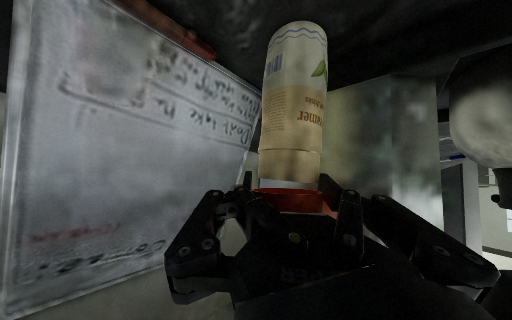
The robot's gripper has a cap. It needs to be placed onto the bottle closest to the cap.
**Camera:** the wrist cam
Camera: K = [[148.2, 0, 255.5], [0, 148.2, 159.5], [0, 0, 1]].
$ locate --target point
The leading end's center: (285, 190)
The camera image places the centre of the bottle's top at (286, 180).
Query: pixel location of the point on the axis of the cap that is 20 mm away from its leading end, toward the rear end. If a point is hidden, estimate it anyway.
(285, 209)

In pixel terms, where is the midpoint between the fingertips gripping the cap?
(284, 177)

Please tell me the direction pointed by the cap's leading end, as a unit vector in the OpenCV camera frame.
[0.02, -0.99, 0.11]

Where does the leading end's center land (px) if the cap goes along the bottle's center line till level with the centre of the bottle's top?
(286, 180)

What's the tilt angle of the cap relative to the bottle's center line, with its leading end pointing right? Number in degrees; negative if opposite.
-4

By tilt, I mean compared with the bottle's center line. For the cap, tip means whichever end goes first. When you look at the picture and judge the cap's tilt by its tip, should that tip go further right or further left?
The tip should go further right.

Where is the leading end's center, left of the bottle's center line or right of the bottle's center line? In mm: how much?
0 mm
